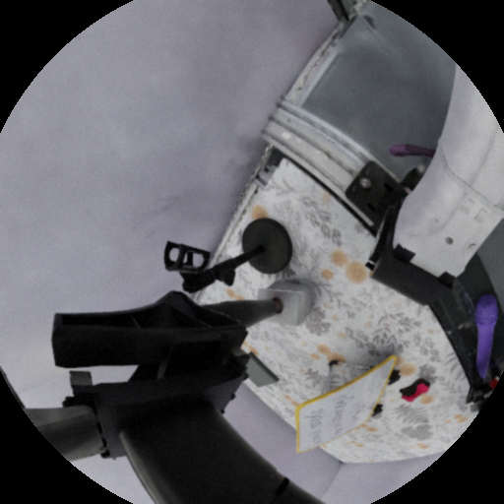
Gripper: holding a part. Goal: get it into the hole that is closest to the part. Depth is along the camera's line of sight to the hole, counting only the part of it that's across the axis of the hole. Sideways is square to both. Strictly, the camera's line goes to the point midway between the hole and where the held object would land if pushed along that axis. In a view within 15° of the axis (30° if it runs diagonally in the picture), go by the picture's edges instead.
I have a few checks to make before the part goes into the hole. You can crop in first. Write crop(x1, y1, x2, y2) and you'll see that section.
crop(230, 250, 330, 350)
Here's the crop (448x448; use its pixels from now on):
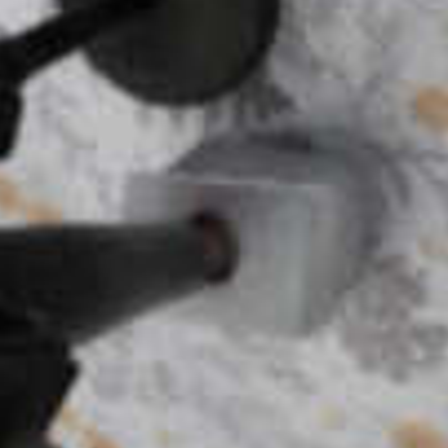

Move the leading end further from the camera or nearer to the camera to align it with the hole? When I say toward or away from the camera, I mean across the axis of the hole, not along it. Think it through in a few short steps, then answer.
Leading end at [182, 257], hole at [198, 250]
Gap along the axis ≈ 2.4 mm
Pushed straight in, it lands at [184, 256]
Its miss has a component of 14.2 px further from the camera
Scale that way ≈ 2.36 px/mm
Offset = 14.2 / 2.36 = 6.0 mm
Final answer: nearer
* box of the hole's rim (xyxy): [158, 208, 238, 292]
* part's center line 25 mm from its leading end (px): [152, 264]
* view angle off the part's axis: 26°
